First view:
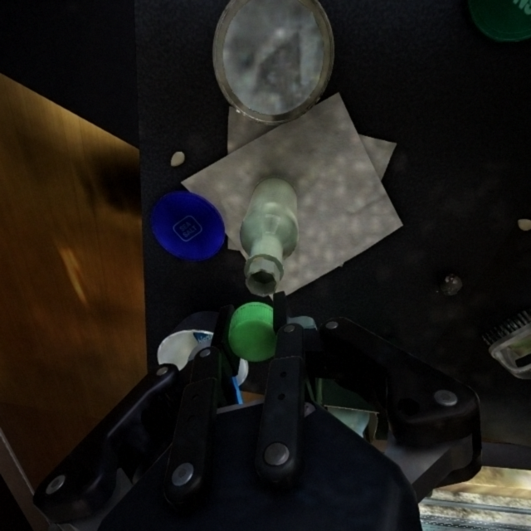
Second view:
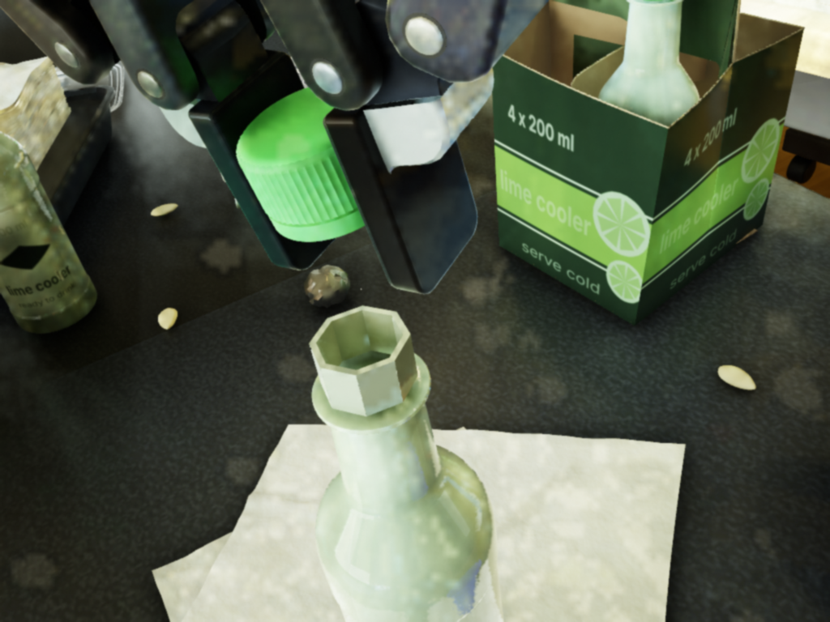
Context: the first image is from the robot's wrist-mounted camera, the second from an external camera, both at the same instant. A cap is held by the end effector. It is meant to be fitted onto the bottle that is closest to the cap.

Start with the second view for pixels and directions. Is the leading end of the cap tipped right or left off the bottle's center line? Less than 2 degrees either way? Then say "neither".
Right

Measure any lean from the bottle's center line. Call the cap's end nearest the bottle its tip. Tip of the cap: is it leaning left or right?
Right.

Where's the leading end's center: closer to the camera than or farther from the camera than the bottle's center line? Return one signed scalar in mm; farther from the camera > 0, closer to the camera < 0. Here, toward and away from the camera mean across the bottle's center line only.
1

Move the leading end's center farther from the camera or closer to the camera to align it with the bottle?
Closer
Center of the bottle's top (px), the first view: [262, 283]
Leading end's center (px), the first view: [255, 323]
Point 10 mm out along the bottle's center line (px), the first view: [260, 292]
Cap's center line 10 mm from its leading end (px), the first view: [255, 334]
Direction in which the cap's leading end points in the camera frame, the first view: [-0.01, -0.37, 0.93]
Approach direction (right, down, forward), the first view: [0.09, -0.52, 0.85]
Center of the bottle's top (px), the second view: [358, 338]
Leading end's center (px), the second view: [339, 194]
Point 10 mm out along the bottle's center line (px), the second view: [350, 301]
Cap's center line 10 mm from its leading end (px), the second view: [318, 147]
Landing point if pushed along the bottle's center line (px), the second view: [369, 332]
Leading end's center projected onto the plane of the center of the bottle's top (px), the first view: [261, 286]

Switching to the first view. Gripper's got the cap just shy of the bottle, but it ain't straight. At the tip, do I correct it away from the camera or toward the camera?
Toward

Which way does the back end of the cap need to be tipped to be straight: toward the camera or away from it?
The back end needs to be tipped away from the camera.
